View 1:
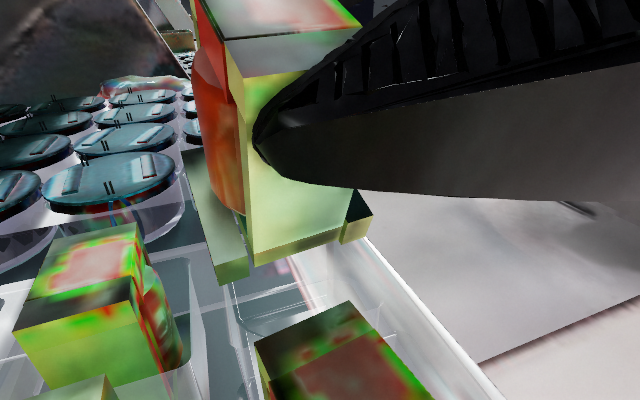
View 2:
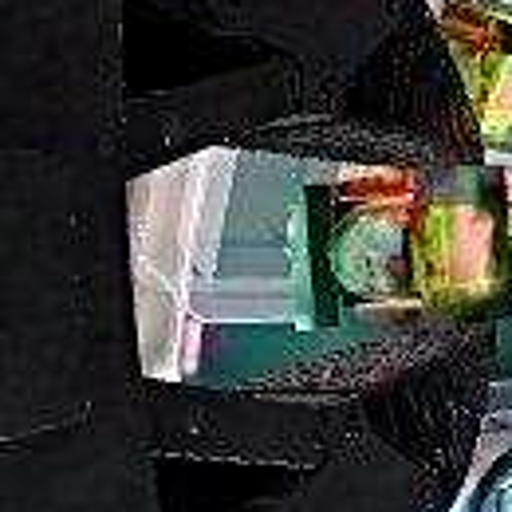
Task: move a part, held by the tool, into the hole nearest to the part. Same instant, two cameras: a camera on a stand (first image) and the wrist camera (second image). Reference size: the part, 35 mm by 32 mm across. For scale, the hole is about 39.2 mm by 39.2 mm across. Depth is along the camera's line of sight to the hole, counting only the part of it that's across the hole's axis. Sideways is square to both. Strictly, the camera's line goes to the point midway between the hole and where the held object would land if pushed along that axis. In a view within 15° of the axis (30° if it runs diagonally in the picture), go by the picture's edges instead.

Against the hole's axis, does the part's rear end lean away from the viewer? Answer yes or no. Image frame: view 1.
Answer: no

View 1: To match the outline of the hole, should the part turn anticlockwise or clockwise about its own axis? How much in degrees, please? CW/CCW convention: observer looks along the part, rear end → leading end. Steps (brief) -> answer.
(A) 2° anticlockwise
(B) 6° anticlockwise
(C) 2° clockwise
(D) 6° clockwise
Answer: Across its leading end, its midline runs from (212, 235) to (326, 202)
Matched to the hole, that would run from (211, 229) to (329, 207)
So it's rolled about 6° anticlockwise
So: D

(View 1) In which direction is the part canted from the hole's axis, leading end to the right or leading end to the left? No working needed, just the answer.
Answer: left

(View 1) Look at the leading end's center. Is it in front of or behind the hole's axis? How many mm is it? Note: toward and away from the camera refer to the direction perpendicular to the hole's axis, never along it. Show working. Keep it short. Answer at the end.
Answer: View 1: leading end at (273, 217), hole at (292, 273)
View 2: leading end at (342, 253), hole at (293, 224)
Let g be the gap along the axis, d the offset away from view 1's camera, and s the offset to the right in view 1
s ≈ -3.8 mm
In view 1 it looks 14.7 mm out along the axis: 0.75 g + 0.66 d + 0.02 s = 14.7
In view 2 it looks -2.3 mm across the axis (down is positive): 0.94 d + 0.34 s = -2.3
Solving: g = 20.6 mm, d = -1.1 mm
So: 1.1 mm in front

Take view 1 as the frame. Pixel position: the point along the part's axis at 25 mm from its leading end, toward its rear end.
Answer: (274, 146)

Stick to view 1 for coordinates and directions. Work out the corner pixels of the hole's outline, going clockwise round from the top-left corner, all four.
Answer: (216, 249), (332, 224), (388, 303), (230, 351)

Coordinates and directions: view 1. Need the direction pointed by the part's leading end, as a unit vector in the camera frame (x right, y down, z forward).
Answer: [-0.12, 0.62, 0.78]

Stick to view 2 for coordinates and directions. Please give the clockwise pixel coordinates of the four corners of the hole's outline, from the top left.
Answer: (240, 140), (375, 155), (341, 297), (210, 297)

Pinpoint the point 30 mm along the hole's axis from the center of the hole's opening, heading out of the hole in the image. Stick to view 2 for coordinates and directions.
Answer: (348, 269)

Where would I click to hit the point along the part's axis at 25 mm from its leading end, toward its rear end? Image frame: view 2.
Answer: (399, 248)

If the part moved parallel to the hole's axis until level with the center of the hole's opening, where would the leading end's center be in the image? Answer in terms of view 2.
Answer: (306, 223)

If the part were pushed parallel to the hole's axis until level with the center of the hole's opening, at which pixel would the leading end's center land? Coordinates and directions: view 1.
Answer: (280, 278)

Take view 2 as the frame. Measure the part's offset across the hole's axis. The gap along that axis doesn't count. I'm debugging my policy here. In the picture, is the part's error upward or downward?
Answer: Upward

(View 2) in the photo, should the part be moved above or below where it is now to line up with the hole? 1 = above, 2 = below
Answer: 2
